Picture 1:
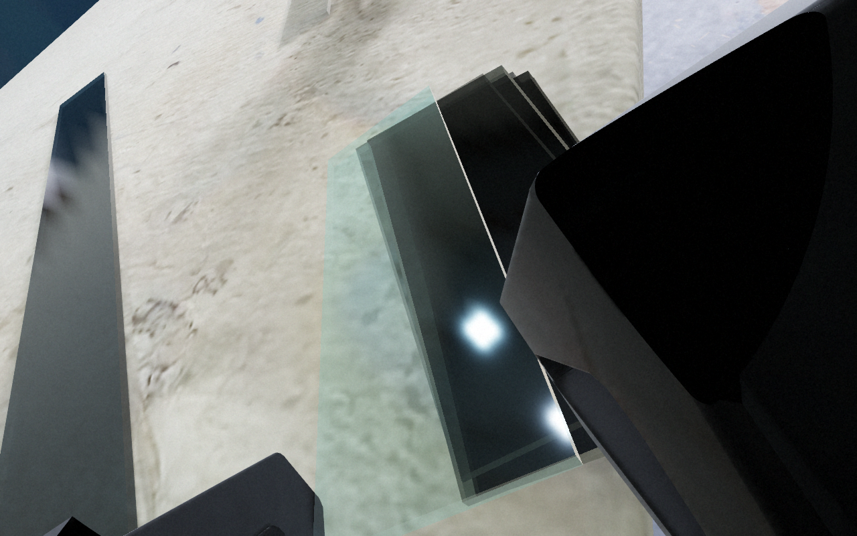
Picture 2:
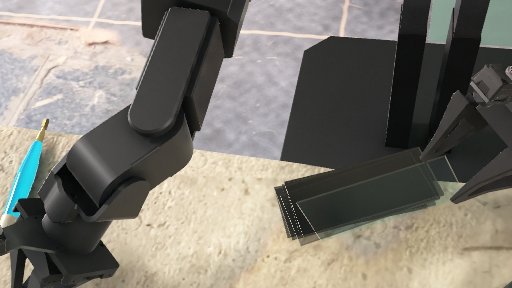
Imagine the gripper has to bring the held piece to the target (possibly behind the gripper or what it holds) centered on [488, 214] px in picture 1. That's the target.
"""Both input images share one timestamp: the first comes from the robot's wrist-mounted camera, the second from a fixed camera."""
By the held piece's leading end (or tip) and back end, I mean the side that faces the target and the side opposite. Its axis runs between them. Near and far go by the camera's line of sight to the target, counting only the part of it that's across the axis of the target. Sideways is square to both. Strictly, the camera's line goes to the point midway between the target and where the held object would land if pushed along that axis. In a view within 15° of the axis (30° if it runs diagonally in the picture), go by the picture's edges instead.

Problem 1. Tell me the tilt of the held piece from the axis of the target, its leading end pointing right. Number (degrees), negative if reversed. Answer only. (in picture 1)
+1.8

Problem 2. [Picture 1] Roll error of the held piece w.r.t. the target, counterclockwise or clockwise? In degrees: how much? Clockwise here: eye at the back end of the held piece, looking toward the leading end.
clockwise, 2.0 degrees

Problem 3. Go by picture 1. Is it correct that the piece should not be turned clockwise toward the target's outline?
Yes

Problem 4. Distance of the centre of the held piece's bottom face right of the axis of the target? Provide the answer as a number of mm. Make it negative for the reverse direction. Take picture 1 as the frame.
-26

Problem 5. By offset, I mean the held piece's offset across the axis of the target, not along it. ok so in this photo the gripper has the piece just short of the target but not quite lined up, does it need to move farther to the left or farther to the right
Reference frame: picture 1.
farther to the right

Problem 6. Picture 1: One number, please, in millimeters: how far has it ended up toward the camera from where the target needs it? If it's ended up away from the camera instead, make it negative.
+3 mm

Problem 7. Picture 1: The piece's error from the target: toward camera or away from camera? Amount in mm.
Toward camera, 3 mm.

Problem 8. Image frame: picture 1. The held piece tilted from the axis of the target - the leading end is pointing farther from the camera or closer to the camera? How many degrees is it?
closer, 6.8 degrees
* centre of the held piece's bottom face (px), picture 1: (400, 237)
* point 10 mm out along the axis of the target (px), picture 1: (476, 192)
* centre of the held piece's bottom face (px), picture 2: (378, 200)
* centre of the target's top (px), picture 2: (363, 189)
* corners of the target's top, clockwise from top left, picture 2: (284, 184), (418, 146), (445, 193), (303, 235)
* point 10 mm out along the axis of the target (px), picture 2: (363, 184)
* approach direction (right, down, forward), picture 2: [0.10, 0.59, 0.80]
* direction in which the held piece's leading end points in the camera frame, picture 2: [0.19, 0.52, 0.83]
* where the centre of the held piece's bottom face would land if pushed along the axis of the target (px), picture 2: (377, 207)
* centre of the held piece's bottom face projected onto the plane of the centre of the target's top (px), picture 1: (420, 264)

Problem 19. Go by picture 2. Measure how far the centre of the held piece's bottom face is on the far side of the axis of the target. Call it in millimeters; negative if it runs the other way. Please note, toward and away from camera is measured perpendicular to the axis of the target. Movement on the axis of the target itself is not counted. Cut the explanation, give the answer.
-20

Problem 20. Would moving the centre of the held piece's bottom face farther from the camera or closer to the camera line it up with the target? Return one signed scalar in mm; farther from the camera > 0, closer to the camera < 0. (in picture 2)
+20

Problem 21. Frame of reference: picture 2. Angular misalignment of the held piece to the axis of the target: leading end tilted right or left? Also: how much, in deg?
right, 4.7 degrees
